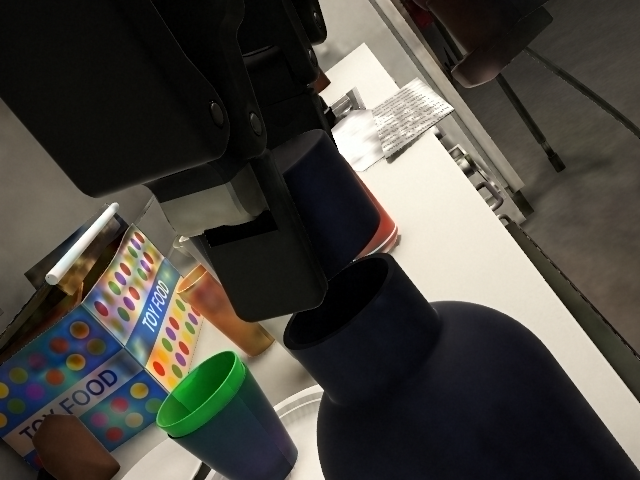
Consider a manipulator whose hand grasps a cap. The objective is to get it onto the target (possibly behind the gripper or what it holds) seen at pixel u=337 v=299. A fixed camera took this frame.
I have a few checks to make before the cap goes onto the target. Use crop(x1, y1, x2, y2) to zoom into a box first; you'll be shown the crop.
crop(220, 170, 500, 450)
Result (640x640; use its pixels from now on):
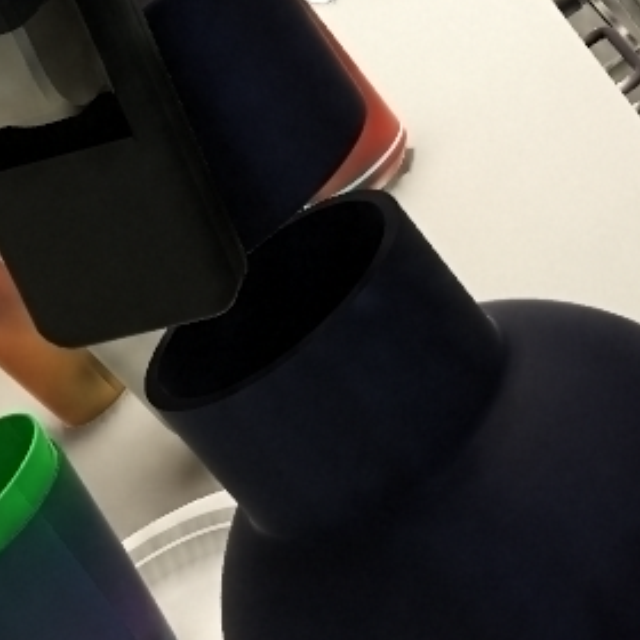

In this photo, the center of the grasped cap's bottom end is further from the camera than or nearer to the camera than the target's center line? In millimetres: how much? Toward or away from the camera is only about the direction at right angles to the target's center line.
1.2 mm nearer

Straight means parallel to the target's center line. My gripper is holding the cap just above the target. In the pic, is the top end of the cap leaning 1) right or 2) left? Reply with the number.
1

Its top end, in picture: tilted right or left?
right
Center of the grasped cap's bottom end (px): (209, 207)
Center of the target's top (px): (267, 295)
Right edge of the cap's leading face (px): (363, 95)
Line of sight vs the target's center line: 69.5°
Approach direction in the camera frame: [0.61, 0.74, 0.28]
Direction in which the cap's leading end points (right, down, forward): [0.55, 0.78, 0.28]
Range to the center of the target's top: 19.4 cm
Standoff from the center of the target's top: 12.9 mm
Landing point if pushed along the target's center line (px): (279, 290)
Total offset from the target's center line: 1.8 mm
